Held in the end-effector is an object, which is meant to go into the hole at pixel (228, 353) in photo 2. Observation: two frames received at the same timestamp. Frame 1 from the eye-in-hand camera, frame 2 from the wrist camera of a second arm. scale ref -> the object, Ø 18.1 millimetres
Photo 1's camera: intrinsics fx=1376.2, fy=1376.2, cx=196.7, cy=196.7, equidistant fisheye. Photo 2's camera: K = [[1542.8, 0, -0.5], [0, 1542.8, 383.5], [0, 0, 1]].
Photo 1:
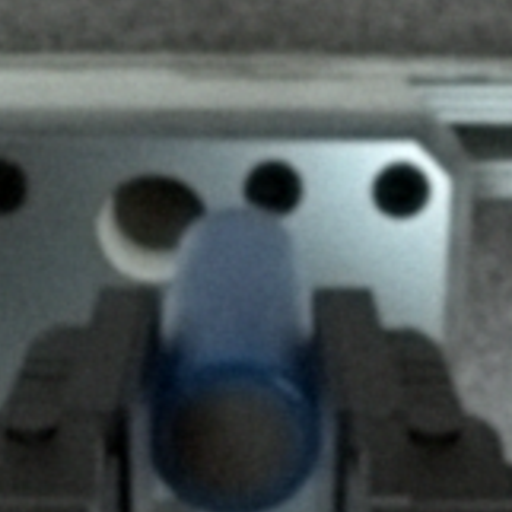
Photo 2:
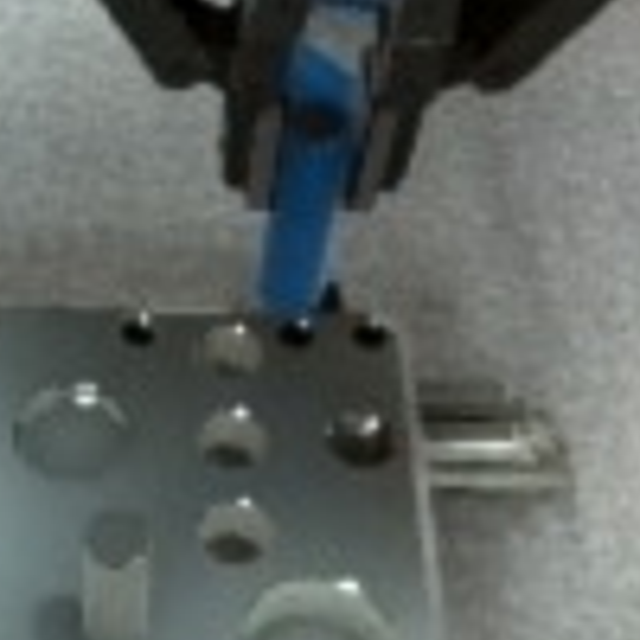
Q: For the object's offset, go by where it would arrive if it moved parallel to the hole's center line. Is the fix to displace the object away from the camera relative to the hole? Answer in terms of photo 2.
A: No

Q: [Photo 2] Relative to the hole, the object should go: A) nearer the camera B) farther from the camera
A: A

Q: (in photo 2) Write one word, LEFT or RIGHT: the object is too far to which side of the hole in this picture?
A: RIGHT

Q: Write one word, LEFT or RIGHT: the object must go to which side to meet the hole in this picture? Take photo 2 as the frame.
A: LEFT

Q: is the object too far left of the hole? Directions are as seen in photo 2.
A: no
